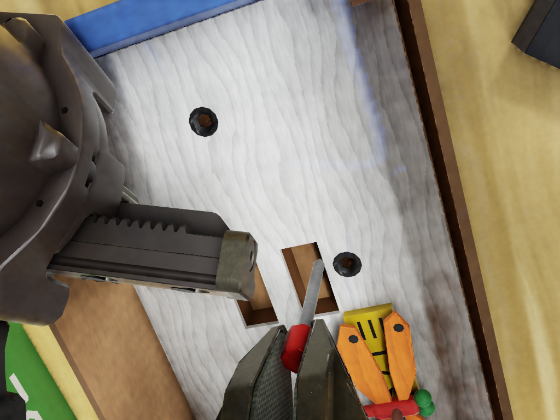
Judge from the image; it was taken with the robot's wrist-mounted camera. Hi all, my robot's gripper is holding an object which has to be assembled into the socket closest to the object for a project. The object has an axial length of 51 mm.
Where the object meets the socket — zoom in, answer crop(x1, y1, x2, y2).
crop(260, 200, 390, 330)
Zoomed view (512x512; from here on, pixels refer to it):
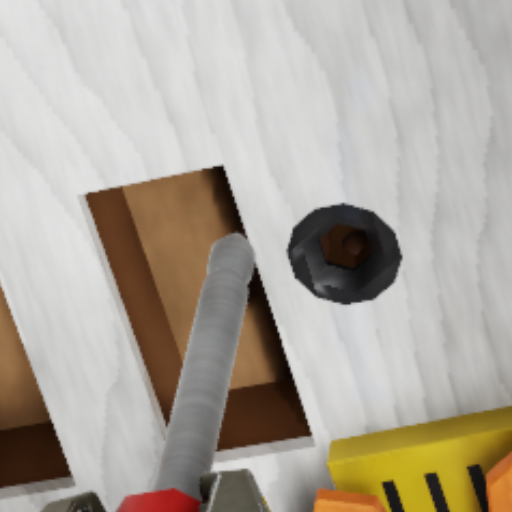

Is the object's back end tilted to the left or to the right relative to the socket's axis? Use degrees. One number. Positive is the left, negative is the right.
-1

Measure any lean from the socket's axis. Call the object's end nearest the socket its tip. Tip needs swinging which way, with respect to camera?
Away from the camera.

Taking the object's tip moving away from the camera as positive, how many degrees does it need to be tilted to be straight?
4°

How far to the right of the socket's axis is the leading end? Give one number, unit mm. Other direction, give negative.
-9.6

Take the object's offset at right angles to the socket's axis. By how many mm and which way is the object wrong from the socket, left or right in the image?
9.6 mm left

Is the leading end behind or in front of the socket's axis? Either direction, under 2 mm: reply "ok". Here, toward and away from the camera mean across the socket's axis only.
ok

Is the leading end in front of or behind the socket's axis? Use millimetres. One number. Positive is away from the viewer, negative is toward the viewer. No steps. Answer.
-0.5

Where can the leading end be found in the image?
(236, 239)

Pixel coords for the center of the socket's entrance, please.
(343, 254)

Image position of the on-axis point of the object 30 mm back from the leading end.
(189, 450)

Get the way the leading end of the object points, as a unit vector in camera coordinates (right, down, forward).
[0.18, -0.46, 0.87]

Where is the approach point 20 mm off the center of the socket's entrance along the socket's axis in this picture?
(322, 374)

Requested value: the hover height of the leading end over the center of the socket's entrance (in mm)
2.6 mm

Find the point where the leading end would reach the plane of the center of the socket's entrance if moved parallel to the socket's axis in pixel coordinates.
(240, 225)

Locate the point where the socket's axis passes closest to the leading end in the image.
(341, 269)
